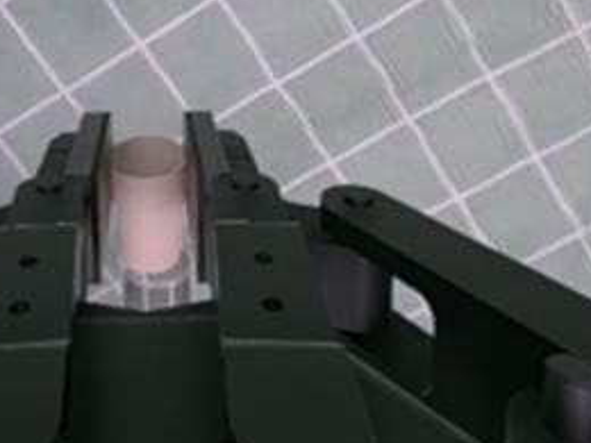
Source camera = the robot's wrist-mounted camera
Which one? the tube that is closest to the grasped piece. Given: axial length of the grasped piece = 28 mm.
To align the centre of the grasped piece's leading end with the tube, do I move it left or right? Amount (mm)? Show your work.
Leading end at (150, 252), tube at (157, 254)
Gap along the axis ≈ 0.9 mm
Pushed straight in, it lands at (150, 255)
Its miss has a component of 7.1 px left
Scale that way ≈ 3.94 px/mm
Offset = 7.1 / 3.94 = 1.8 mm
Answer: Right, 1.8 mm
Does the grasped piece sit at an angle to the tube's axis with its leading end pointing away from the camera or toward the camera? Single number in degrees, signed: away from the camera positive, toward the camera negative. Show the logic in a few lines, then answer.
Leading end at (150, 252)
20 mm back along its center line: (148, 183)
If it were straight, that would be at (148, 184)
The difference has a component of 0.8 px away from the camera
At about 2.57 px/mm, that's 0.8 / 2.57 = 0.3 mm
Its back end leans asin(0.3 / 20) = 1° that way, so its leading end points toward the camera
Answer: -1
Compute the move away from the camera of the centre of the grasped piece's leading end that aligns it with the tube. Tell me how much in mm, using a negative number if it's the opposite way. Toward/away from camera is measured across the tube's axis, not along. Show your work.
Leading end at (150, 252), tube at (157, 254)
Gap along the axis ≈ 0.9 mm
Pushed straight in, it lands at (150, 255)
Its miss has a component of 0.7 px toward the camera
Scale that way ≈ 2.91 px/mm
Offset = 0.7 / 2.91 = 0.2 mm
Answer: +0.2
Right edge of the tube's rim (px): (191, 253)
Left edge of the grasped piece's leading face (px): (119, 252)
